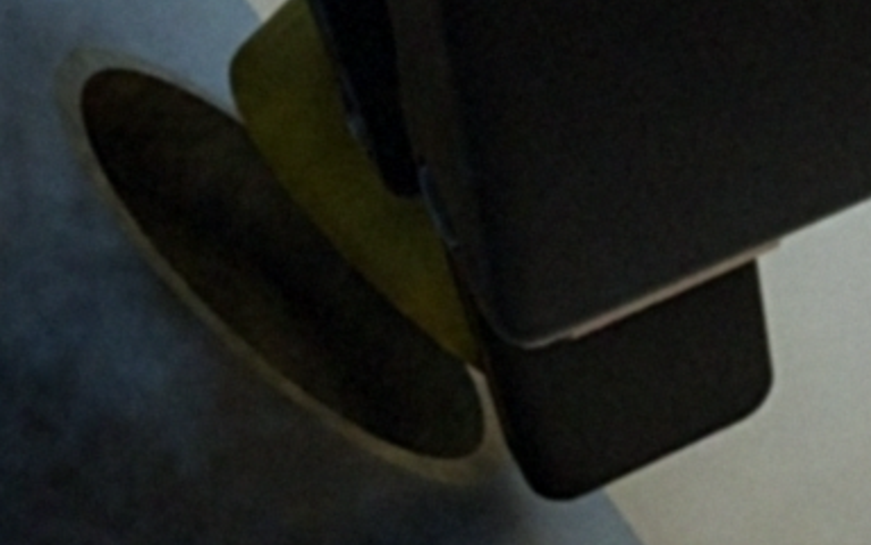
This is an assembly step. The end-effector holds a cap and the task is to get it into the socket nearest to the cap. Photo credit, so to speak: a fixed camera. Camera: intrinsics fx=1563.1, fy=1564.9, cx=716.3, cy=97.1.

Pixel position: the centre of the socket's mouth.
(296, 257)
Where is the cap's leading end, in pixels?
(405, 233)
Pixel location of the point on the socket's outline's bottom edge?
(482, 440)
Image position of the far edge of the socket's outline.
(349, 212)
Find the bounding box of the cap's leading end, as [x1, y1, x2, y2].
[218, 57, 574, 418]
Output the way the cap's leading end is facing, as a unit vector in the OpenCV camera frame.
[-0.73, 0.69, 0.04]
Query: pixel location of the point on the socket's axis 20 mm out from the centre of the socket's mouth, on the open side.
(471, 86)
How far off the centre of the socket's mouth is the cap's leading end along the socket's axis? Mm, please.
6 mm
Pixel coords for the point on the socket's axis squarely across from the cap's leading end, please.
(346, 208)
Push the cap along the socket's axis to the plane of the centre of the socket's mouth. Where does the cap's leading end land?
(357, 279)
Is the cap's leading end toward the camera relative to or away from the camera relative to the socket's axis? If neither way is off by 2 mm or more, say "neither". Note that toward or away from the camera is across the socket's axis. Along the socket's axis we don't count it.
Away
